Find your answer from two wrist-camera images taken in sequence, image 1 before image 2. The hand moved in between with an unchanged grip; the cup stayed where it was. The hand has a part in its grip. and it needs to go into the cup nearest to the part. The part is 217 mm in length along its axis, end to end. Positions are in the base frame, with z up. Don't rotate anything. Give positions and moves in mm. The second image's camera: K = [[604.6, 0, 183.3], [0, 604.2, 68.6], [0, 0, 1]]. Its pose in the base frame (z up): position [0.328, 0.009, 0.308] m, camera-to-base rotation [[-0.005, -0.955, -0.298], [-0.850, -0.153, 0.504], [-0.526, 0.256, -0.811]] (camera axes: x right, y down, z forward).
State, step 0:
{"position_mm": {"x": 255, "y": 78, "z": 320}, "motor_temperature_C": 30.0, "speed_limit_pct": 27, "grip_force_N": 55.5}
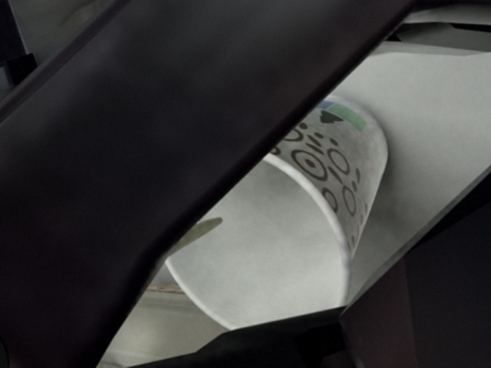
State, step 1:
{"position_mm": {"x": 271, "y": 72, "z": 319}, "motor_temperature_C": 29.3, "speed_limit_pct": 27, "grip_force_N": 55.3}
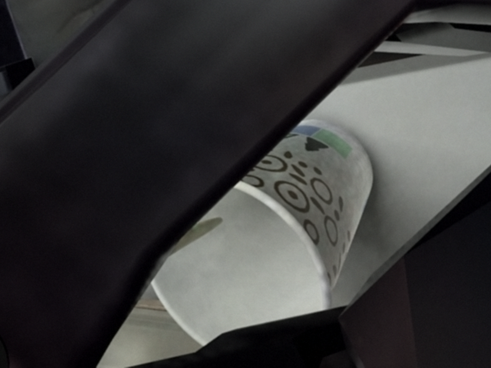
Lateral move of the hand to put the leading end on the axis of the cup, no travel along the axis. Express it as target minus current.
{"x": -28, "y": -1, "z": 0}
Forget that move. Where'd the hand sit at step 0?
{"x": 255, "y": 78, "z": 320}
